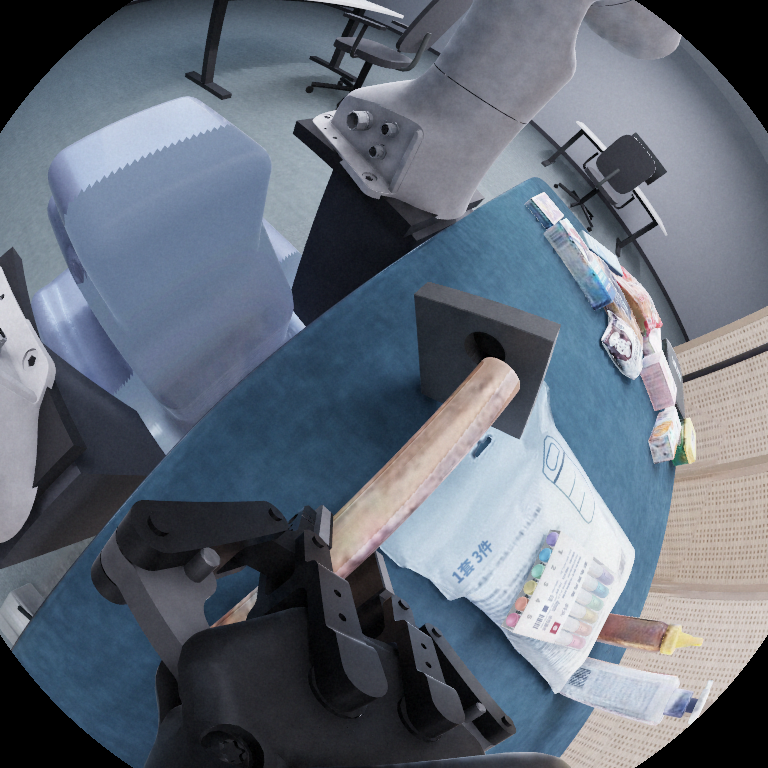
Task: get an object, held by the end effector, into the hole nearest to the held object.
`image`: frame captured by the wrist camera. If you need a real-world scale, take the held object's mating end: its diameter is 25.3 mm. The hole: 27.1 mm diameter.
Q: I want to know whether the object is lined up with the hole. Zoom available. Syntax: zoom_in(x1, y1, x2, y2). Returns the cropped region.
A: zoom_in(390, 260, 610, 480)
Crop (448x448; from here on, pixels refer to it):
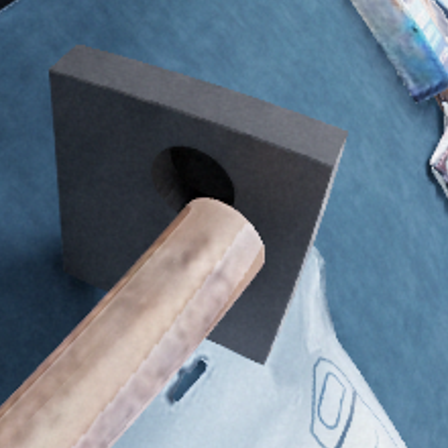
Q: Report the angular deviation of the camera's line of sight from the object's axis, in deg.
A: 62
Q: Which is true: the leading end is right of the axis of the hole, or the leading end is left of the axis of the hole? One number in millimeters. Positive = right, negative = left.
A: +15
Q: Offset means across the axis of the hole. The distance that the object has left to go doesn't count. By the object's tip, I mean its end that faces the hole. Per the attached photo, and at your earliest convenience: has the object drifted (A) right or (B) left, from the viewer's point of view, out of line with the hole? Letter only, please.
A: A
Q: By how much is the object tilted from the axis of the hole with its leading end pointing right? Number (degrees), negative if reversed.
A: +7
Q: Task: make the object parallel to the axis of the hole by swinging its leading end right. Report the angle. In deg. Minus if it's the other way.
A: -7
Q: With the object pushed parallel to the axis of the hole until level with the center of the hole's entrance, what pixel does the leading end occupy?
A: (251, 192)
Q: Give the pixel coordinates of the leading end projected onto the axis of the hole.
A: (167, 220)
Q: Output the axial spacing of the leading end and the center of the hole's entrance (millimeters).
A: 17
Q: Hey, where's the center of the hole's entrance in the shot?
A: (192, 185)
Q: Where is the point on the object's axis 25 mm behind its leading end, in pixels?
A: (171, 298)
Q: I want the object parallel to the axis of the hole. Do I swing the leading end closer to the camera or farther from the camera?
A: farther
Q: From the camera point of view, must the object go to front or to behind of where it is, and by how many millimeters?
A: To behind, 11 mm
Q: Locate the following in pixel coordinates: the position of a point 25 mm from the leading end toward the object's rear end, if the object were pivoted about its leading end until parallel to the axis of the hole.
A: (188, 295)
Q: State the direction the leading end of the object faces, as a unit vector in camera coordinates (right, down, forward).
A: [0.70, -0.69, 0.21]
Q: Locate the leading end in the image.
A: (229, 230)
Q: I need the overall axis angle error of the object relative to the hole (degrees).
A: 17
